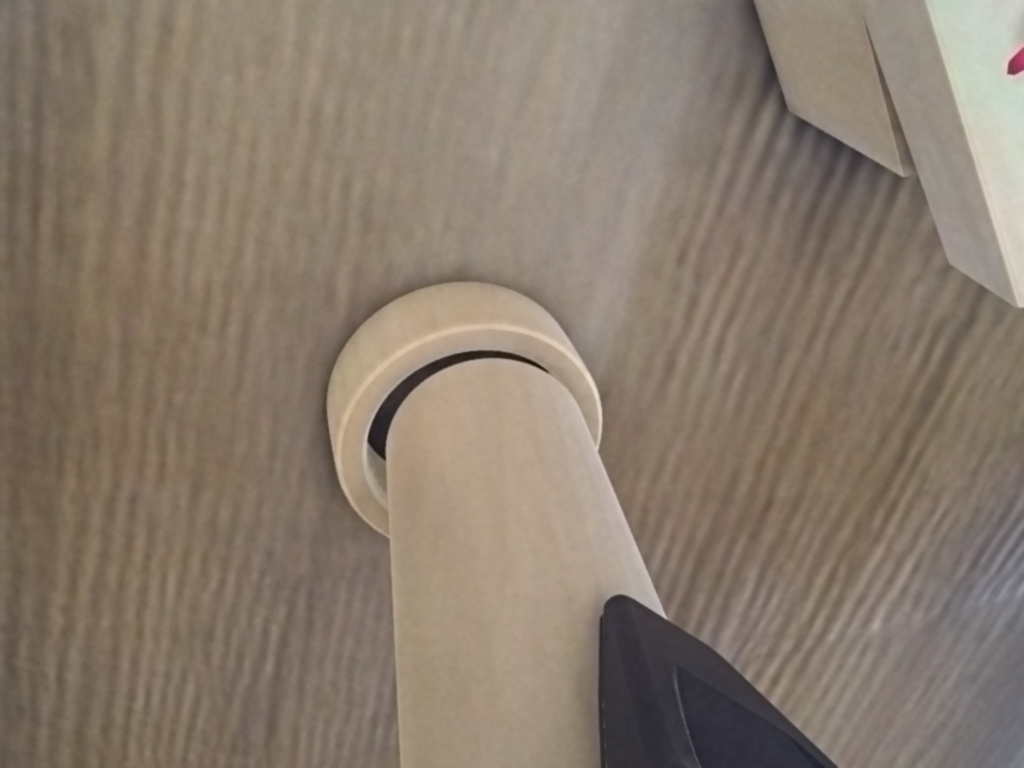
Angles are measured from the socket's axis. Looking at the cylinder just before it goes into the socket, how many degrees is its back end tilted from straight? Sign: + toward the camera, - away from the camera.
+6°
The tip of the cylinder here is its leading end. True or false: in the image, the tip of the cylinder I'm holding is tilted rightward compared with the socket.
True
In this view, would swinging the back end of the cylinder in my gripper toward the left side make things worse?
Yes
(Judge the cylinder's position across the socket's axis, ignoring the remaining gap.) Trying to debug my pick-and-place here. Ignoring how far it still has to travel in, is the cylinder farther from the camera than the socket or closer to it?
Closer
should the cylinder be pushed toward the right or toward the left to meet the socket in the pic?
toward the left
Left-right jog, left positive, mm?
1.7 mm
